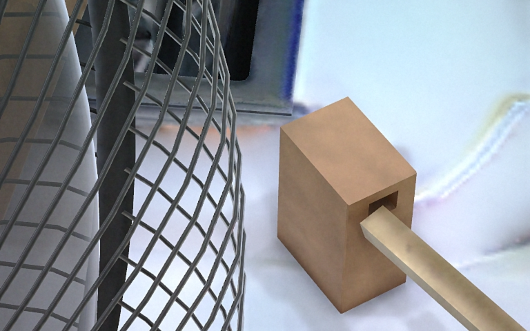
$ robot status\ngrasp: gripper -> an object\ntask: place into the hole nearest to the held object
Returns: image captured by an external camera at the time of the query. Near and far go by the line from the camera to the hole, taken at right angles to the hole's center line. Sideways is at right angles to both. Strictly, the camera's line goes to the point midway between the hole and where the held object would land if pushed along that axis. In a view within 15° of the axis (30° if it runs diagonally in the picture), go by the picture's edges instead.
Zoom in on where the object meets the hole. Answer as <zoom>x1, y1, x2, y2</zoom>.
<zoom>300, 140, 460, 300</zoom>
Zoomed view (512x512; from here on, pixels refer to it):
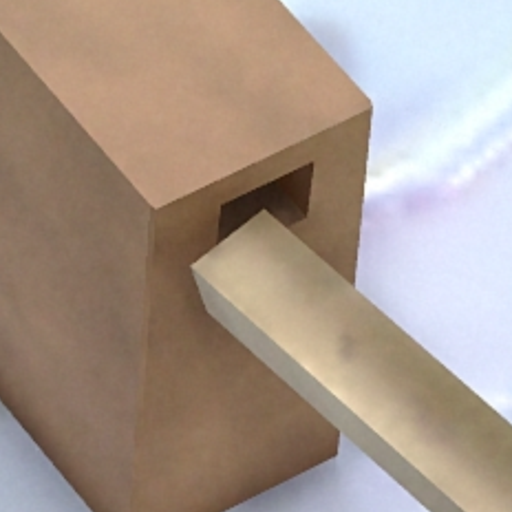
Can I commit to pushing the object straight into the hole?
Not yet. Swing the object's tail end 6° left and 10° away from the camera, pivoting on its leading end. Roll it 15° clockwise, as seen from its tail end. Move the object 5 mm right and 2 mm away from the camera. Then push it straight in.
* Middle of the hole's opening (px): (264, 211)
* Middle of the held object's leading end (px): (234, 259)
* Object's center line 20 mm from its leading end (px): (366, 375)
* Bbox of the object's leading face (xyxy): [186, 208, 281, 309]
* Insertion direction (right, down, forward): [-0.53, -0.63, 0.57]
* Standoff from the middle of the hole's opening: 3 mm
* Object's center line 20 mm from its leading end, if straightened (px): (364, 408)
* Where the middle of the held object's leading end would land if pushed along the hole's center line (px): (214, 235)
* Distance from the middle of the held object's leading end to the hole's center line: 5 mm
